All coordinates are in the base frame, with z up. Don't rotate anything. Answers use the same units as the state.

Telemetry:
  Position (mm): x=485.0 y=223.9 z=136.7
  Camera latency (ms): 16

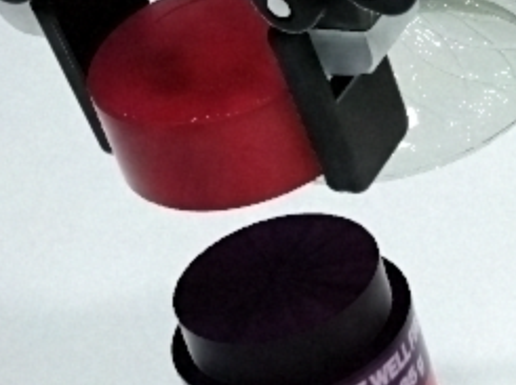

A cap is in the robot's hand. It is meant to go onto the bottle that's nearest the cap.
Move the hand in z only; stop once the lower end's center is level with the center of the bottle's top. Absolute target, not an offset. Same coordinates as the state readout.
x=485.0 y=223.9 z=104.0
